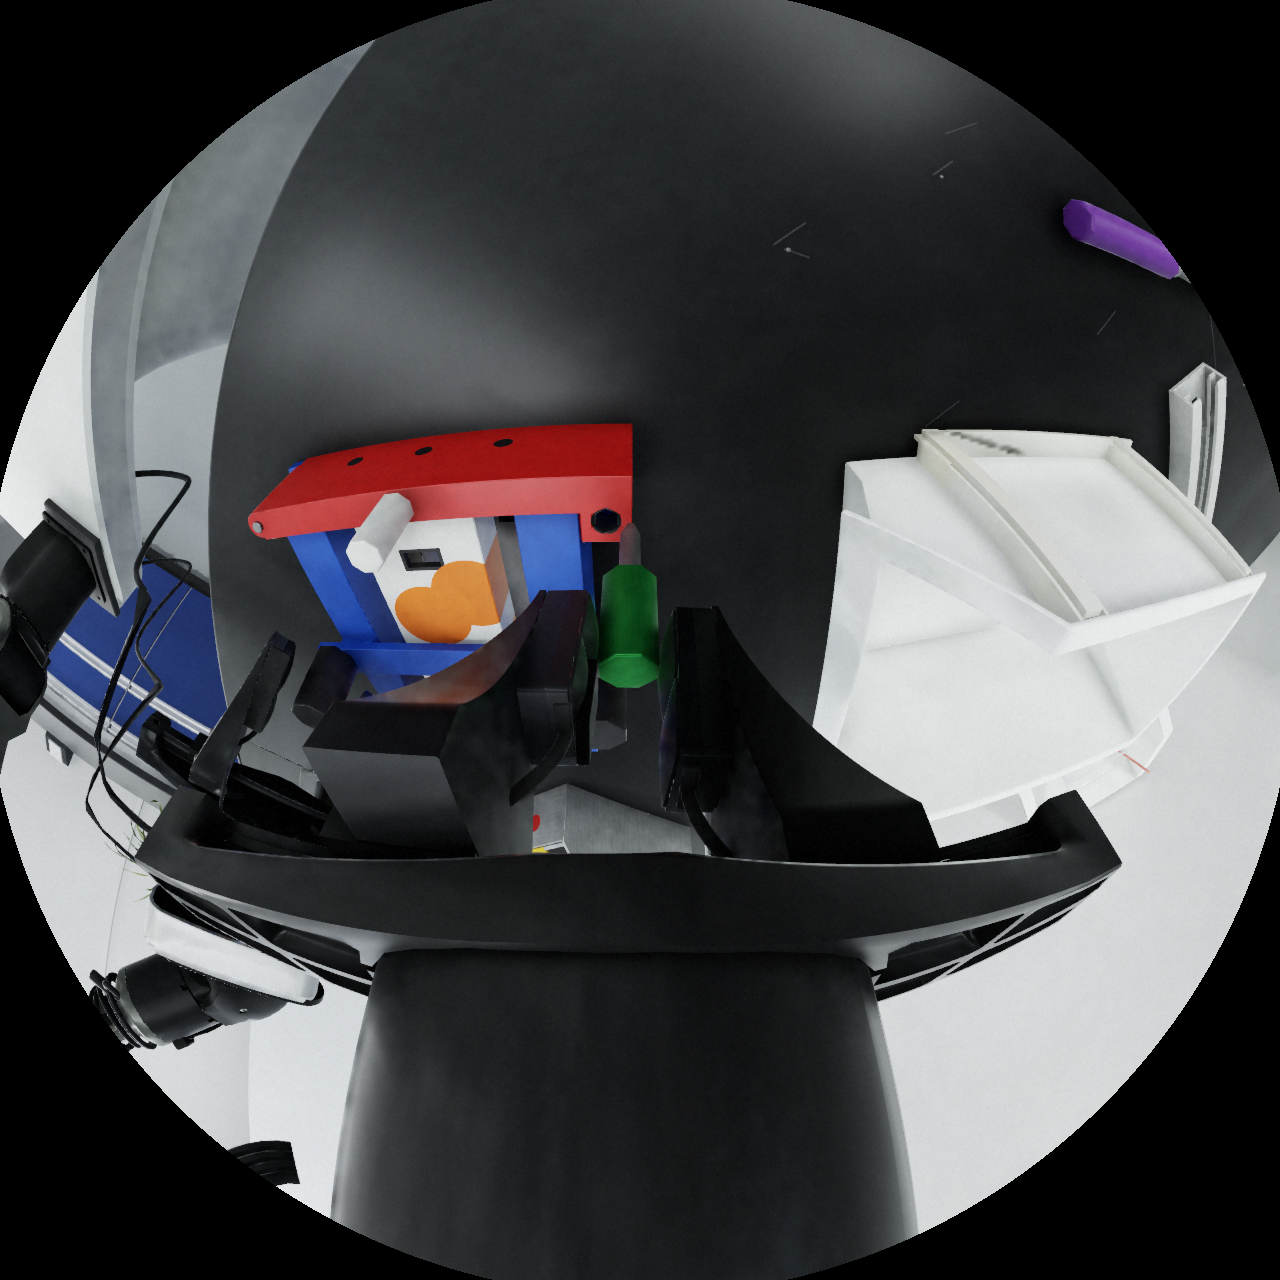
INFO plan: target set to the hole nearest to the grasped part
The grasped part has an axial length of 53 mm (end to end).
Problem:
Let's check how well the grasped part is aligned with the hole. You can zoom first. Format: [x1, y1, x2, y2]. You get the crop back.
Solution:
[540, 480, 670, 610]
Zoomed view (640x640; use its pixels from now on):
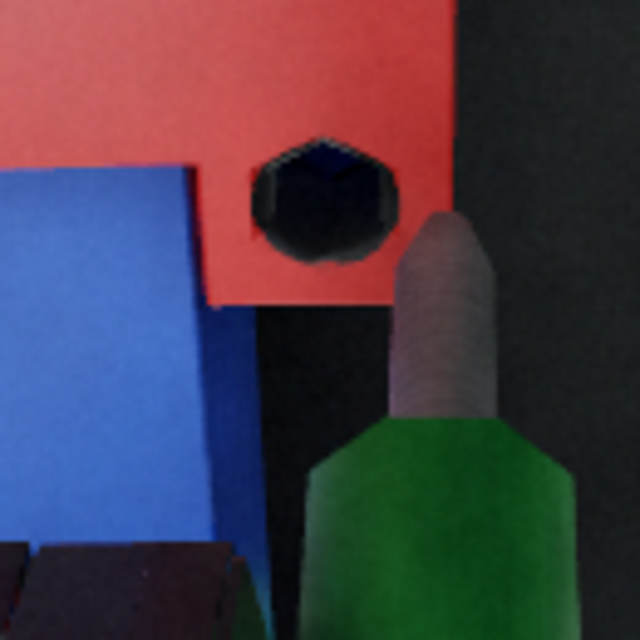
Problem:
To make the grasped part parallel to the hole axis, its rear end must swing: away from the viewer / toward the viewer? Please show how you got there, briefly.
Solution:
If it were straight, the grasped part would be seen about 34° from end-on
It's seen about 38° from end-on
Its rear end leans 38 - 34 = 4° away from the viewer, so its leading end points toward the viewer
Answer: Toward
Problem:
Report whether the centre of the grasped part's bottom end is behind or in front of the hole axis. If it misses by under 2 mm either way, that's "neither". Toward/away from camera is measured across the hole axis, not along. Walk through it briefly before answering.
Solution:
Leading end at [445, 226], hole at [324, 206]
Gap along the axis ≈ 2.6 mm
Pushed straight in, it lands at [445, 202]
Its miss has a component of 8.4 px toward the viewer
Scale that way ≈ 13.15 px/mm
Offset = 8.4 / 13.15 = 0.6 mm
Answer: neither
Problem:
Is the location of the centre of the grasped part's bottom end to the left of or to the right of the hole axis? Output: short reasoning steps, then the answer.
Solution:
Leading end at [445, 226], hole at [324, 206]
Gap along the axis ≈ 2.6 mm
Pushed straight in, it lands at [445, 202]
Its miss has a component of 120.6 px to the right
Scale that way ≈ 15.96 px/mm
Offset = 120.6 / 15.96 = 7.6 mm
Answer: Right
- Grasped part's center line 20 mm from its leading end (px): [441, 449]
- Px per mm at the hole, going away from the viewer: 13.1
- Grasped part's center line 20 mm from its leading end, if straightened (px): [444, 430]
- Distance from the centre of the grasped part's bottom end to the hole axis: 7.6 mm
